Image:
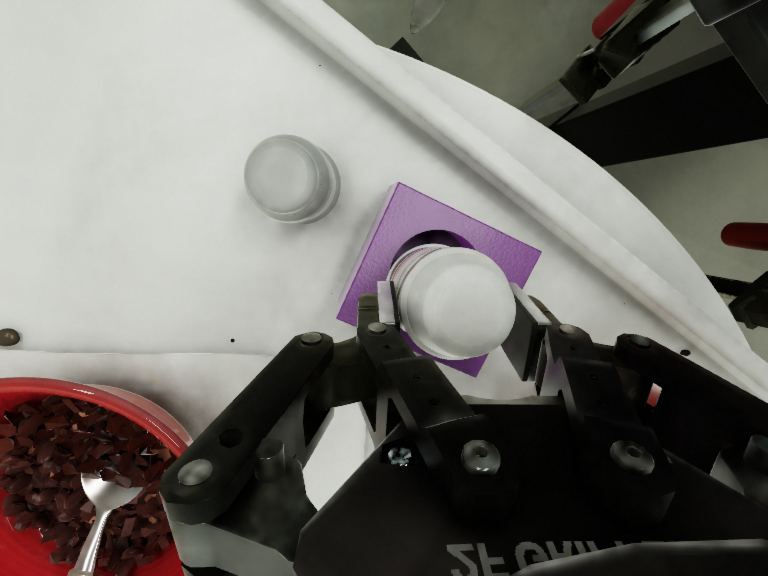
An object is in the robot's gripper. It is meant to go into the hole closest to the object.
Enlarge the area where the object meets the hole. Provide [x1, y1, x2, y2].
[350, 180, 550, 380]
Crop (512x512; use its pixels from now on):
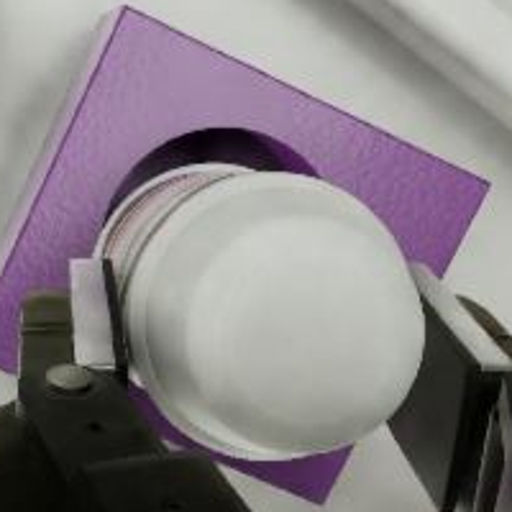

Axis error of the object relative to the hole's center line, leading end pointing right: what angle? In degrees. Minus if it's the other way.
1.1

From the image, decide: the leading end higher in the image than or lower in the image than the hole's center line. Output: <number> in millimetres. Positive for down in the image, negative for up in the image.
5.5

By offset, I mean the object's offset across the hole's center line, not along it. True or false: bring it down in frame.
False

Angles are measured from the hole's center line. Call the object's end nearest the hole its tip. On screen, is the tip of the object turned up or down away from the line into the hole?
down

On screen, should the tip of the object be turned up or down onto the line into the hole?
up
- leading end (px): [209, 285]
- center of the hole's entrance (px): [220, 249]
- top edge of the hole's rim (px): [223, 127]
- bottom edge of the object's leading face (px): [209, 405]
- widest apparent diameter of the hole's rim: 244 px
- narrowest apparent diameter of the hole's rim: 234 px
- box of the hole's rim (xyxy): [100, 128, 339, 365]
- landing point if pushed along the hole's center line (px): [203, 278]
